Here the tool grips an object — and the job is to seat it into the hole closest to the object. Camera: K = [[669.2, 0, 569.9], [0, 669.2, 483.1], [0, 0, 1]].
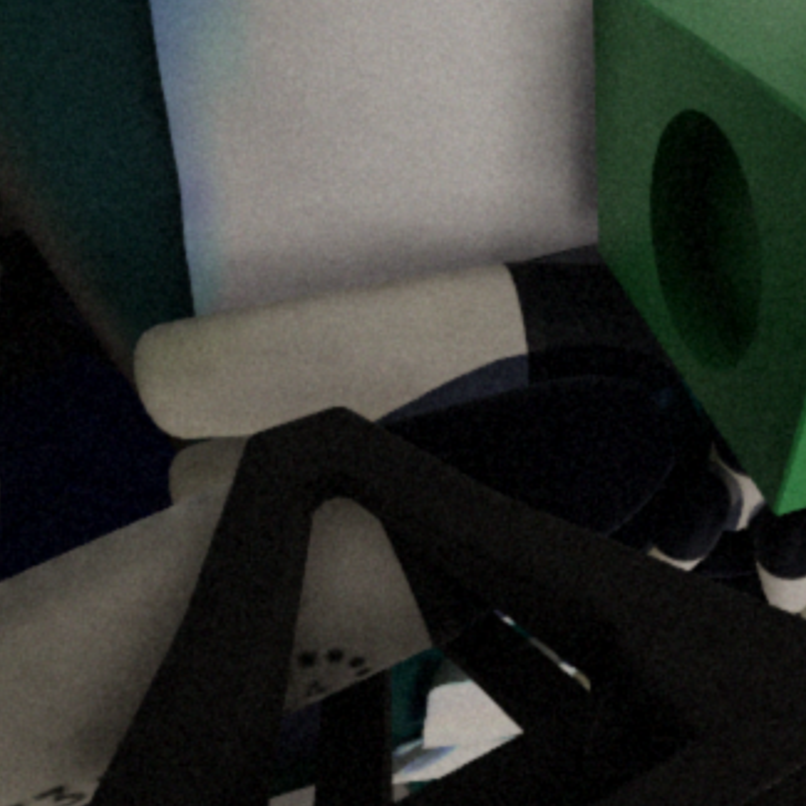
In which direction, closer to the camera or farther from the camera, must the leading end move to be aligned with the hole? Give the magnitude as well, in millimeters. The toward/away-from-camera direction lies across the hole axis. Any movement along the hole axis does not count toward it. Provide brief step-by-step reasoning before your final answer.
Leading end at (667, 417), hole at (697, 249)
Gap along the axis ≈ 6.9 mm
Pushed straight in, it lands at (700, 408)
Its miss has a component of 29.4 px farther from the camera
Scale that way ≈ 2.25 px/mm
Offset = 29.4 / 2.25 = 13.1 mm
Answer: closer, 13.1 mm
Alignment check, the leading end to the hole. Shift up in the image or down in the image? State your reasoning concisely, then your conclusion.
Leading end at (667, 417), hole at (697, 249)
Gap along the axis ≈ 6.9 mm
Pushed straight in, it lands at (700, 408)
Its miss has a component of 154.2 px down in the image
Scale that way ≈ 5.76 px/mm
Offset = 154.2 / 5.76 = 26.8 mm
Answer: up
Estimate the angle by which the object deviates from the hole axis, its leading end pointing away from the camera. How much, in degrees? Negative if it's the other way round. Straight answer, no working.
11
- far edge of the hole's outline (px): (657, 273)
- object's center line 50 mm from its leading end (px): (417, 528)
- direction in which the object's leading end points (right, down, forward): [0.86, -0.39, 0.32]
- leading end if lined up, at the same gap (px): (658, 258)
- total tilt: 13°
